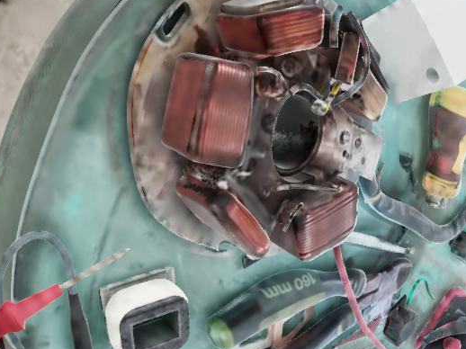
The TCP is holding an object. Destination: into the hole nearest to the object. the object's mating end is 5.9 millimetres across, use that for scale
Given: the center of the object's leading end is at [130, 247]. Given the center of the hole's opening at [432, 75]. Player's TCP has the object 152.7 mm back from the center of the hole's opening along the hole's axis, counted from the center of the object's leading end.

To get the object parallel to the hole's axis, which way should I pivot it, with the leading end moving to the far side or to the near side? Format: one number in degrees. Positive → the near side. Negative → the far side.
-1

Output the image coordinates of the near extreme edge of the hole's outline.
[437, 72]

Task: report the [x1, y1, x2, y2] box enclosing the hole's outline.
[426, 67, 438, 83]

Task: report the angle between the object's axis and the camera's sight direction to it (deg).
82

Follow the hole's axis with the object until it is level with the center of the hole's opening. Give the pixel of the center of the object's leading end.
[431, 73]

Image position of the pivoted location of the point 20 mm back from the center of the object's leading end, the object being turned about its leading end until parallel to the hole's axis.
[72, 282]
